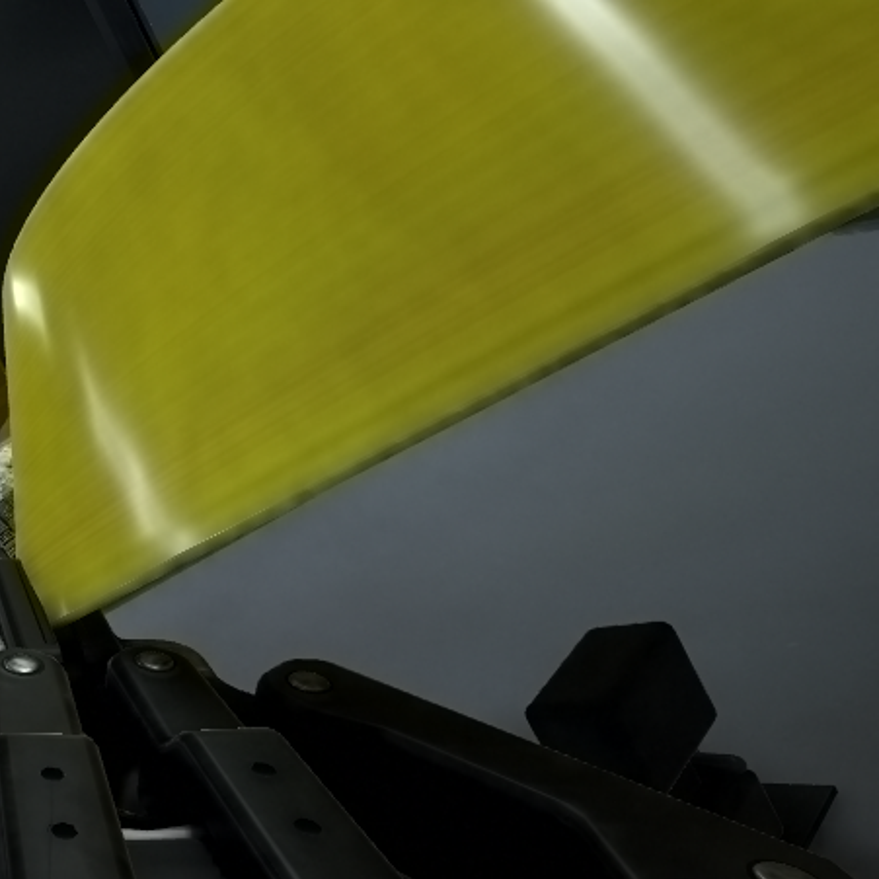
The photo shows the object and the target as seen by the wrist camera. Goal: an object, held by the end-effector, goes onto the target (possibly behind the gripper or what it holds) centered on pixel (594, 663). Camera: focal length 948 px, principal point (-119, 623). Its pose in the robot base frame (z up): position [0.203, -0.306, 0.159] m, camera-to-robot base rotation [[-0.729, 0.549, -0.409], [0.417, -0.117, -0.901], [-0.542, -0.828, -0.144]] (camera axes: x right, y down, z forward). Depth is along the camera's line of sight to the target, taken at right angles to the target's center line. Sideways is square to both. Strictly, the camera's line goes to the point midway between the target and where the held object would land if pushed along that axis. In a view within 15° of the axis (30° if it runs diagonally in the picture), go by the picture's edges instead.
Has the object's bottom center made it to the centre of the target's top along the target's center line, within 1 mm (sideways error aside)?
No

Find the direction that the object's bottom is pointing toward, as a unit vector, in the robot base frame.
[0.19, 0.17, -0.97]

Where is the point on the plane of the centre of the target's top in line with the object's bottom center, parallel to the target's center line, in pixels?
(606, 665)

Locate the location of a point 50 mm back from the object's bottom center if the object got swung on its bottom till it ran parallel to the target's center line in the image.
(340, 158)

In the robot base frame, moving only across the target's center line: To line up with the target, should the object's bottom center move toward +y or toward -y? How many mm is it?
-y, 2.6 mm

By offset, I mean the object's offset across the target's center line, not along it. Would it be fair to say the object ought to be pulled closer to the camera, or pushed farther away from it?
pushed

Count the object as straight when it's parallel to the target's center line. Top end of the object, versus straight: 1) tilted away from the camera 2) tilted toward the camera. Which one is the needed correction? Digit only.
2

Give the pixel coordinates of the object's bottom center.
(475, 415)

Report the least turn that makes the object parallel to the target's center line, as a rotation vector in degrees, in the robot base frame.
[-10, 11, 0]

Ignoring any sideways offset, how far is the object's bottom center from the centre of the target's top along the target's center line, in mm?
53.3 mm

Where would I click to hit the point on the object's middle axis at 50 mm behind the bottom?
(332, 174)

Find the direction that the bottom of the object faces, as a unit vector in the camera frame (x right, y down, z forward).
[0.46, 0.89, -0.09]

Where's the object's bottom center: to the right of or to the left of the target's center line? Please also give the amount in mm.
Right, 1.6 mm

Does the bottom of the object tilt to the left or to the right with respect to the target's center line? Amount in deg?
Right, 2.4°

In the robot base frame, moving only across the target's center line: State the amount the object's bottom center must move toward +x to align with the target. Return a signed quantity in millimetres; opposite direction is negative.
-1.1
